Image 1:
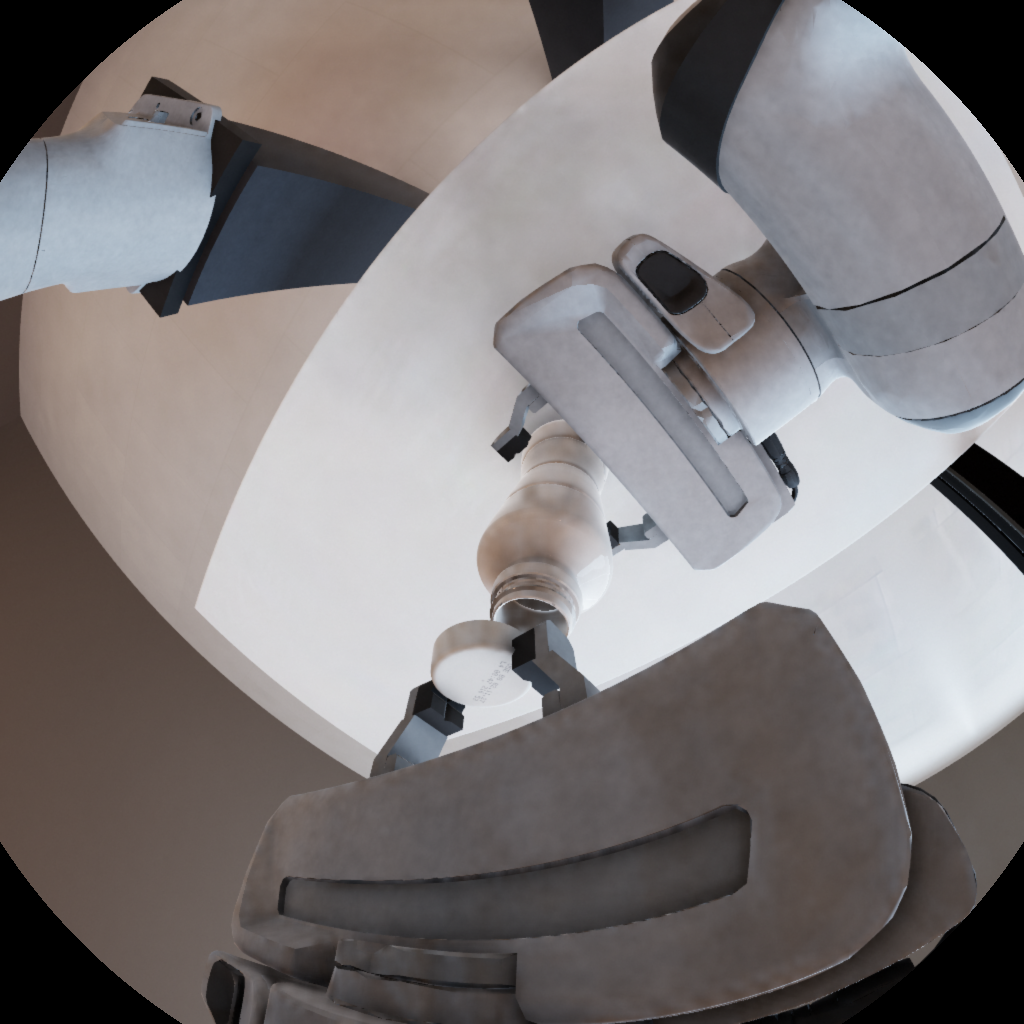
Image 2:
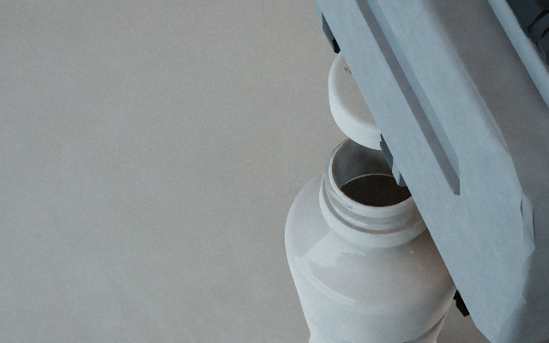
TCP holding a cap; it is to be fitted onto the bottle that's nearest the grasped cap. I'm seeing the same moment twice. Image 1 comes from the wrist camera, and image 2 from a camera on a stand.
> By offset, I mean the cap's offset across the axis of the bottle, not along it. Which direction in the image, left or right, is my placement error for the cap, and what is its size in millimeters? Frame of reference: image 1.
Left, 15.3 mm
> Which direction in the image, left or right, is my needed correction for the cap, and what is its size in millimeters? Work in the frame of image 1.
Right, 15.3 mm
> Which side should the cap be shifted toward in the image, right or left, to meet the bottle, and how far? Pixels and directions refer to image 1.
Right, 15.3 mm
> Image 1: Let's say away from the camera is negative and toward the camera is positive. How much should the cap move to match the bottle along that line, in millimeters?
+3.7 mm
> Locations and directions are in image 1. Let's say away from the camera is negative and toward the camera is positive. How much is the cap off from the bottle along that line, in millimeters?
-3.7 mm
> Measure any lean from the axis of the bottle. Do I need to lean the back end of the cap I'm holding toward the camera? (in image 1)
No.
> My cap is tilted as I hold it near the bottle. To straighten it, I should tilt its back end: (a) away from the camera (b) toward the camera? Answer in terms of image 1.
a
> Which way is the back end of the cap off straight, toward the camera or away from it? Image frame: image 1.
Toward the camera, by 3.7°.
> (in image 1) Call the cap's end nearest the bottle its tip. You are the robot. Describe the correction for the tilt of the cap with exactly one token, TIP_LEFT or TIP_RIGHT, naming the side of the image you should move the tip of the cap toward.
TIP_RIGHT
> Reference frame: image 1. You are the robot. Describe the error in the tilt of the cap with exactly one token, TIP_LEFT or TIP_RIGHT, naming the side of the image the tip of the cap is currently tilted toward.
TIP_LEFT
